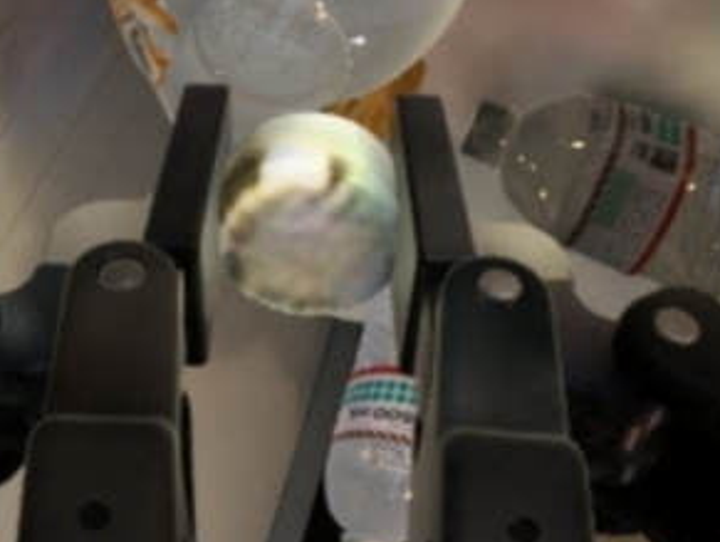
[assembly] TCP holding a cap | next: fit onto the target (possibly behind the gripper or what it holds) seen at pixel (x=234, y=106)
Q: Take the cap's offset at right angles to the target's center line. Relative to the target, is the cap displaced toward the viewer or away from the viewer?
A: Away from the viewer

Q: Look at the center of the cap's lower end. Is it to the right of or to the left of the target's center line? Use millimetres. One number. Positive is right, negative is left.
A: 15.7

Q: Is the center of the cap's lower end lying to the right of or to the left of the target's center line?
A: Right

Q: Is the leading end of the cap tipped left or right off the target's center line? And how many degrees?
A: 7° left

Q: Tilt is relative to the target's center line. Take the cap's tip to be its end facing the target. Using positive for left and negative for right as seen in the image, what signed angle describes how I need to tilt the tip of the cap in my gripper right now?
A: -7°

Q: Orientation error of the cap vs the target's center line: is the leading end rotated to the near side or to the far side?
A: Far side
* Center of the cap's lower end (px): (310, 192)
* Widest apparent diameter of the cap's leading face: 179 px
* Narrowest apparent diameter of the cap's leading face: 150 px
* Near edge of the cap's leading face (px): (339, 117)
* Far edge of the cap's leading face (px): (284, 260)
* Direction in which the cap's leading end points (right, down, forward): [-0.03, -0.40, 0.91]
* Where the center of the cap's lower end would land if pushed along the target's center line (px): (323, 155)
